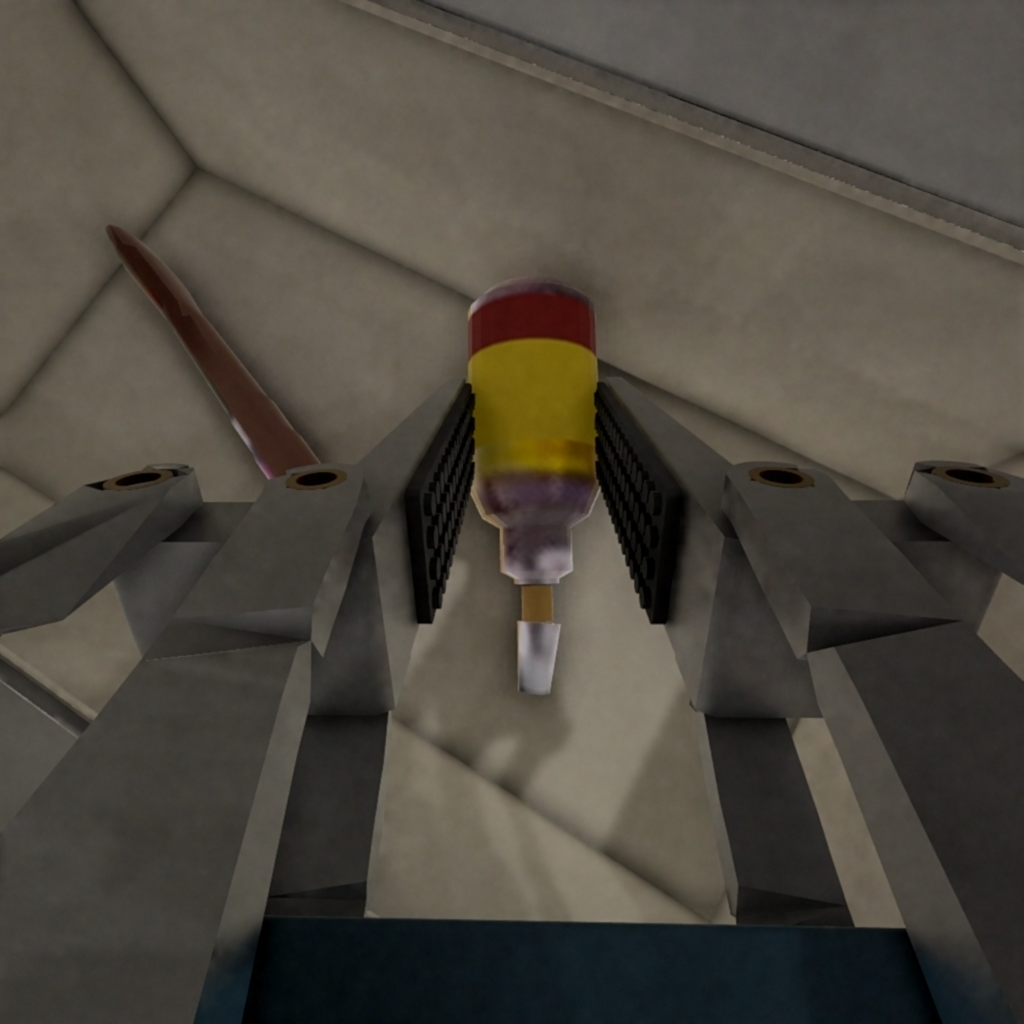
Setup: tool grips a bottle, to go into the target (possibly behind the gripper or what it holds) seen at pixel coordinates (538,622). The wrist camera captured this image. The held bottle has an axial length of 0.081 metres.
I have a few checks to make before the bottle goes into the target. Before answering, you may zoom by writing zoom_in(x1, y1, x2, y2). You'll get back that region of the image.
zoom_in(420, 460, 590, 630)
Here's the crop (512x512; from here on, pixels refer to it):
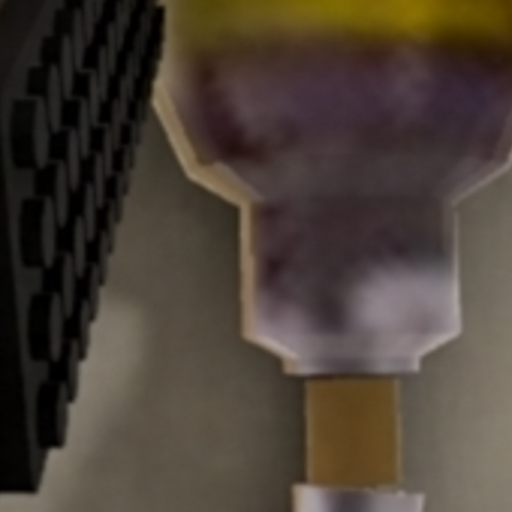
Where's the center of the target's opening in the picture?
(358, 490)
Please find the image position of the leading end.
(354, 483)
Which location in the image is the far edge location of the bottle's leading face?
(354, 479)
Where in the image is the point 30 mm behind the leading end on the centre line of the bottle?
(346, 112)
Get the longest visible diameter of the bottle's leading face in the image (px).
93 px
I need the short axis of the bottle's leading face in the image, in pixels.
8 px
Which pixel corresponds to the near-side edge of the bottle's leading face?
(354, 487)
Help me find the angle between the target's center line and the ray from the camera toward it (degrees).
89 degrees
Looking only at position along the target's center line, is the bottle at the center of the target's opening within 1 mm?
yes
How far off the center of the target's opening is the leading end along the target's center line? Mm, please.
0.6 mm
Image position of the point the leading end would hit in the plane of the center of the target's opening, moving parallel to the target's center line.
(353, 490)
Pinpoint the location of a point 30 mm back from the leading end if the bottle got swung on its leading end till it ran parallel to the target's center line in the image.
(382, 117)
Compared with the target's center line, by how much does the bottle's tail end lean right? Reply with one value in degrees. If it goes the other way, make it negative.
-6
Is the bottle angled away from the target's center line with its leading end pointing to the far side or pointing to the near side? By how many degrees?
far side, 4 degrees
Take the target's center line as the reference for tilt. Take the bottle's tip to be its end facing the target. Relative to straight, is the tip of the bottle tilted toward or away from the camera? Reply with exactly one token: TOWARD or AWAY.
AWAY
